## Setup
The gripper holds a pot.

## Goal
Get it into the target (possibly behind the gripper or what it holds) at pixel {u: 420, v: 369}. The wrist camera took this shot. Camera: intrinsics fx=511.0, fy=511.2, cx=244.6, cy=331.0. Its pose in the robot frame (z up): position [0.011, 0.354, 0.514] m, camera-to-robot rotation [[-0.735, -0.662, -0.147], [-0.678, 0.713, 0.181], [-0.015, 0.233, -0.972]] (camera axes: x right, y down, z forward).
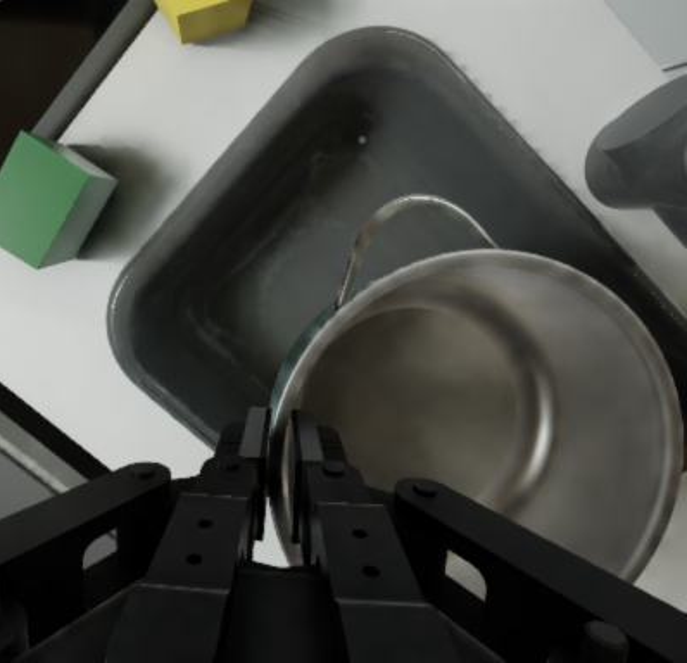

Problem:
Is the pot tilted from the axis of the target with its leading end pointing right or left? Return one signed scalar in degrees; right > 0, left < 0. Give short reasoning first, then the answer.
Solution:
Leading end at [409, 418]
50 mm back along its center line: [476, 463]
If it were straight, that would be at [460, 487]
The difference has a component of 14.7 px right
At about 3.49 px/mm, that's 14.7 / 3.49 = 4.2 mm
Its rear end leans asin(4.2 / 50) = 5° that way, so its leading end points left
Answer: -5

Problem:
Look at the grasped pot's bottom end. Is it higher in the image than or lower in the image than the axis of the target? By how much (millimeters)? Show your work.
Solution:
Leading end at [409, 418], target at [420, 369]
Gap along the axis ≈ 23.1 mm
Pushed straight in, it lands at [393, 396]
Its miss has a component of 27.3 px down in the image
Scale that way ≈ 2.23 px/mm
Offset = 27.3 / 2.23 = 12.2 mm
Answer: Lower, 12.2 mm

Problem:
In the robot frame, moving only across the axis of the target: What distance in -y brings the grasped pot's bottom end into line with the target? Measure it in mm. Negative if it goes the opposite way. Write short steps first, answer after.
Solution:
Move right ≈ 10.8 mm, along [-0.74, -0.68, 0.00]
Move down in the image ≈ -12.2 mm, along [-0.68, 0.74, 0.00]
y: 10.8 × -0.68 + -12.2 × 0.74 = -16.4 mm
Answer: 16.4

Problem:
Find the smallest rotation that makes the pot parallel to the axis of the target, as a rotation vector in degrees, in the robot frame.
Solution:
[-9, -2, 0]

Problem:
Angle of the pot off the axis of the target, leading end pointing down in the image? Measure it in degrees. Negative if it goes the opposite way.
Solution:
8

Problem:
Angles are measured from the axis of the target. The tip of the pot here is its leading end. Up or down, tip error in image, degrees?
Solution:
Down 8°

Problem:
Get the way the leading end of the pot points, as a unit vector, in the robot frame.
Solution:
[-0.03, 0.16, -0.99]
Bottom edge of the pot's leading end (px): [406, 541]
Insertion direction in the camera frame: [0.01, -0.23, 0.97]
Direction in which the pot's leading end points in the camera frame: [-0.07, -0.09, 0.99]
